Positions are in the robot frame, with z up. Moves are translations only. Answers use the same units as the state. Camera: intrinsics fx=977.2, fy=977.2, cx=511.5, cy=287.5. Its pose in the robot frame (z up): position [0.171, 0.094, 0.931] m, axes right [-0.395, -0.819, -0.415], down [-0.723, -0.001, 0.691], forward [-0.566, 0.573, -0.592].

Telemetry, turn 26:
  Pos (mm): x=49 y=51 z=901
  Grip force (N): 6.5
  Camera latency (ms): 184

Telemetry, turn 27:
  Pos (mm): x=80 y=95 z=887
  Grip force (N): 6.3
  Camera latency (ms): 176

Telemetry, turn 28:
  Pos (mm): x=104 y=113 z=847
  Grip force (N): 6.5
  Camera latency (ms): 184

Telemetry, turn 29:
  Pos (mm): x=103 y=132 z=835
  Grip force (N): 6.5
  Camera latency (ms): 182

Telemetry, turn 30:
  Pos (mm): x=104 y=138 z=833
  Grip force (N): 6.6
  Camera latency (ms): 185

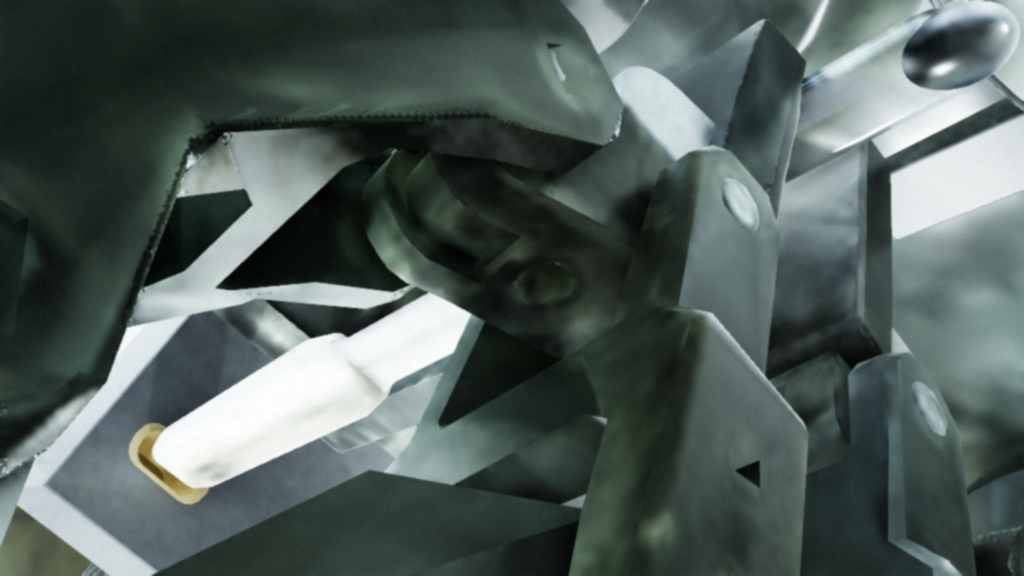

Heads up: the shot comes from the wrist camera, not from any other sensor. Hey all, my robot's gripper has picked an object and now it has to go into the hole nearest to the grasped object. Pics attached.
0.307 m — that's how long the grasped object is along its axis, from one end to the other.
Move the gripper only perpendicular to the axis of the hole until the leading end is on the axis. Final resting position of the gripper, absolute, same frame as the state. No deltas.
x=104 y=138 z=833

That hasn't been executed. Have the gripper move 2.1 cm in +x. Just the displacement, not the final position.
x=21 y=0 z=0

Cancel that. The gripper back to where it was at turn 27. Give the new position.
x=80 y=95 z=887
